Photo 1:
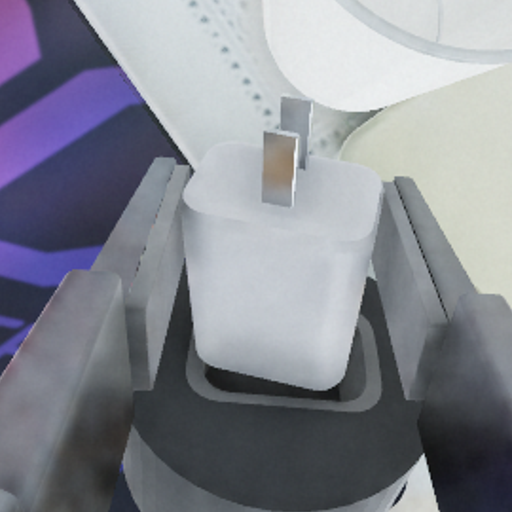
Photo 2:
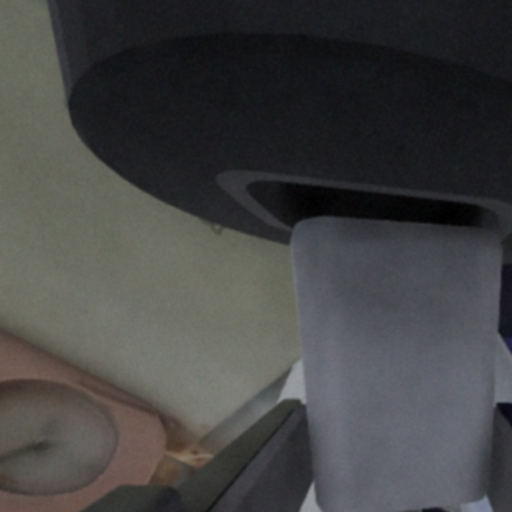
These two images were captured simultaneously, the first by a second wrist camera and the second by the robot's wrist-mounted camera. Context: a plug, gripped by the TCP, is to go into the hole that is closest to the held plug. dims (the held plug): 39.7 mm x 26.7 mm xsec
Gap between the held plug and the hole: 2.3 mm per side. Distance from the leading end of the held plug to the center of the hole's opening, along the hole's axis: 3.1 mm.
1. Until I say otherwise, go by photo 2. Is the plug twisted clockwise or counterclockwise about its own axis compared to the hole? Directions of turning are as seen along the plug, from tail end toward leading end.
Clockwise
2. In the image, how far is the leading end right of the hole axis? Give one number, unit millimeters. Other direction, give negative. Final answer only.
3.3
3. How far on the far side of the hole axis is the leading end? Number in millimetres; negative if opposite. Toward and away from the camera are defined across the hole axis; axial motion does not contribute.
-0.7
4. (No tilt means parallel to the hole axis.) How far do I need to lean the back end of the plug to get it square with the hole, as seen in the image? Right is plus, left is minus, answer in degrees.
-6°
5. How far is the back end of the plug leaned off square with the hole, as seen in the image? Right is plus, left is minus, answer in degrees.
6°
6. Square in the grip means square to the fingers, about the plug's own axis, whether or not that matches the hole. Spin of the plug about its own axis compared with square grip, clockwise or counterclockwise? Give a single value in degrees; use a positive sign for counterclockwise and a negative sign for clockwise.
-14
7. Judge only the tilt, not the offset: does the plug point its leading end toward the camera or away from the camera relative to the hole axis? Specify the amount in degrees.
5 degrees away
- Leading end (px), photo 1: [276, 341]
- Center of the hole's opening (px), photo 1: [286, 348]
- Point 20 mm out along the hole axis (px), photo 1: [299, 298]
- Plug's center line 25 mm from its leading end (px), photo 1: [280, 280]
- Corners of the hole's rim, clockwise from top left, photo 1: [211, 299], [358, 315], [370, 404], [198, 389]
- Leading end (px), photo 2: [393, 241]
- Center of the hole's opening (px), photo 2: [378, 221]
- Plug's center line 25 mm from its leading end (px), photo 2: [396, 369]
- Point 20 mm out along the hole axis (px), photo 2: [372, 328]
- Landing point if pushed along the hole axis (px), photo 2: [394, 222]
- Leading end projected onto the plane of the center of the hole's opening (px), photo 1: [274, 349]
